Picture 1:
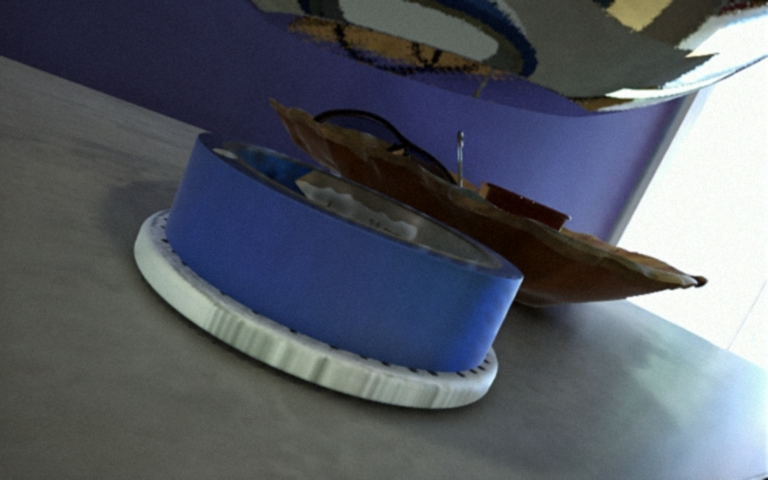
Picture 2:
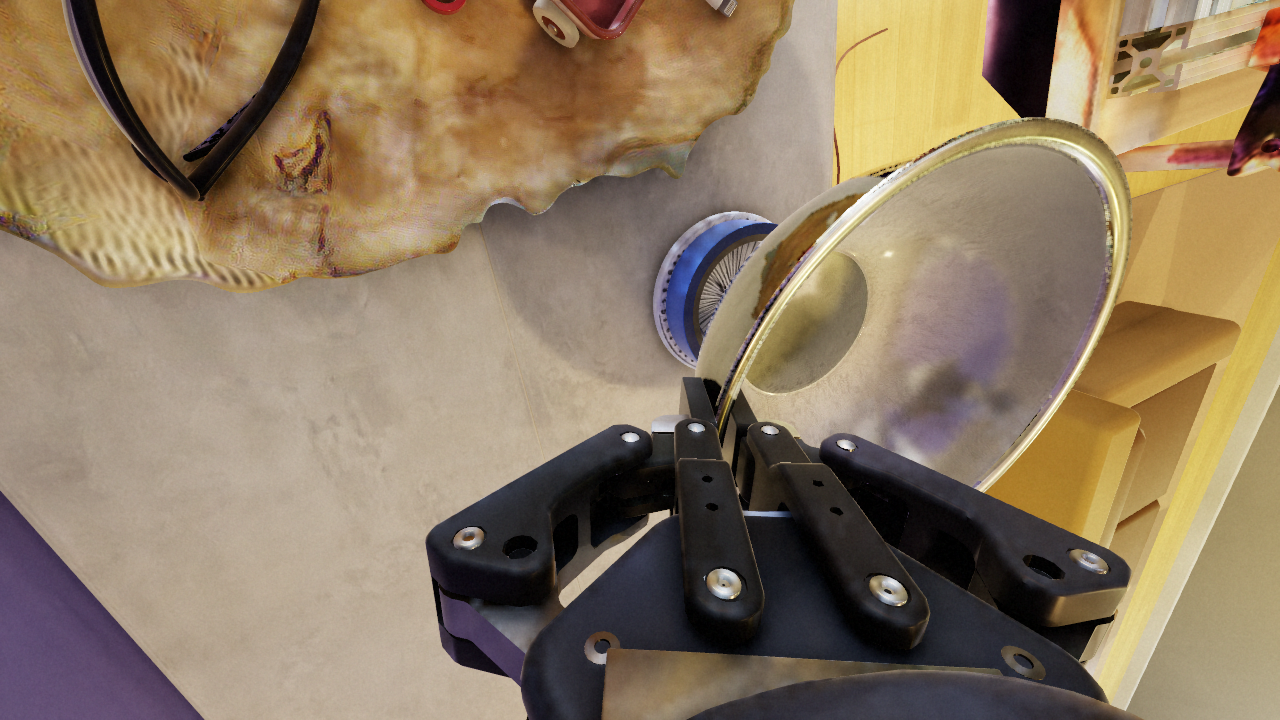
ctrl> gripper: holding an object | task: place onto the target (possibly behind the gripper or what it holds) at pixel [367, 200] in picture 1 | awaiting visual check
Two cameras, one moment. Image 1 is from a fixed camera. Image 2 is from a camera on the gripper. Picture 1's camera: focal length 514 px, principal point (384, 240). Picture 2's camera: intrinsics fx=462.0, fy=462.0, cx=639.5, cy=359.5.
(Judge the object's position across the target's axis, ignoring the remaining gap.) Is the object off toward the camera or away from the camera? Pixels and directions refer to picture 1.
toward the camera
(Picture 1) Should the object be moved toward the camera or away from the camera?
away from the camera
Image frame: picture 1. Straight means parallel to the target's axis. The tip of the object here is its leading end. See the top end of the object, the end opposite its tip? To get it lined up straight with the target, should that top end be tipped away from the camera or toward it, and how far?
Away from the camera, 3.8 degrees.
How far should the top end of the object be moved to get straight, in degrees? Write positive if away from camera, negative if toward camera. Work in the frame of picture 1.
+3.8°
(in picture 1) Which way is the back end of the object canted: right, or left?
It's canted left.
